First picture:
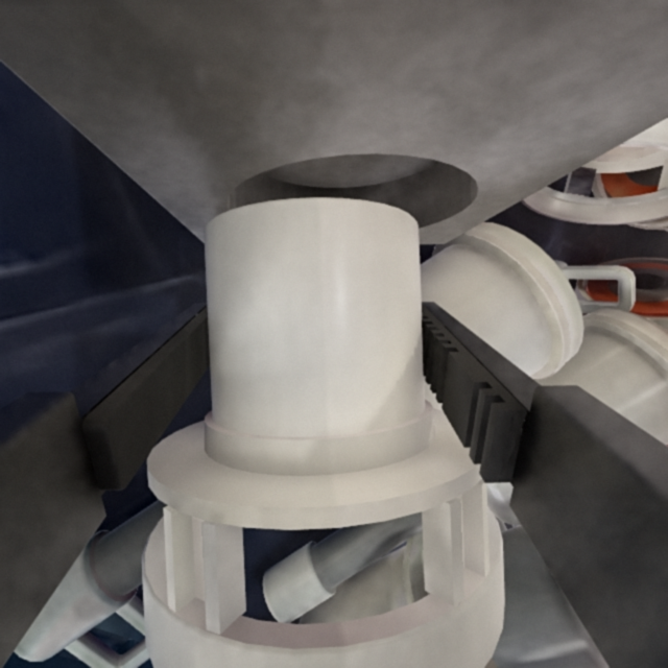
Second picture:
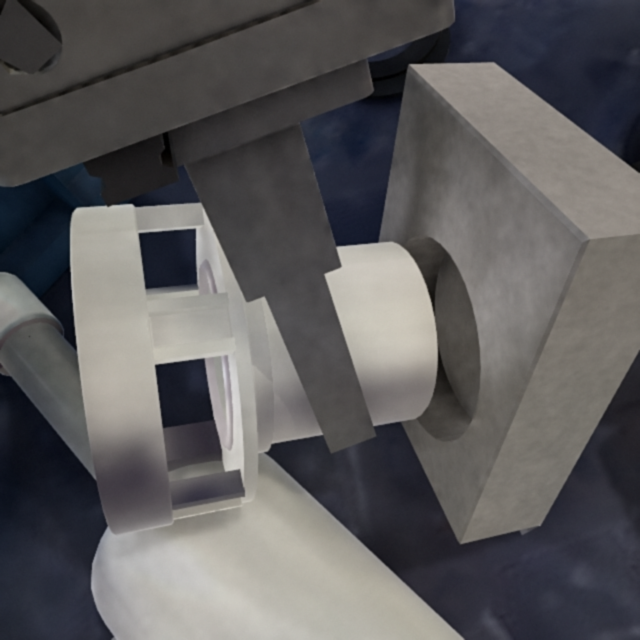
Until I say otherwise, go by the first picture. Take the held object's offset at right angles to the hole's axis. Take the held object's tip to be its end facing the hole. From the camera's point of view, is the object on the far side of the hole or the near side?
The far side
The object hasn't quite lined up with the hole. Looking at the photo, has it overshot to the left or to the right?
It has overshot to the left.
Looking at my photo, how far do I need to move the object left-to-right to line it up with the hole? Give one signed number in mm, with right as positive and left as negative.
+9.6 mm
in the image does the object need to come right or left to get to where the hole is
right
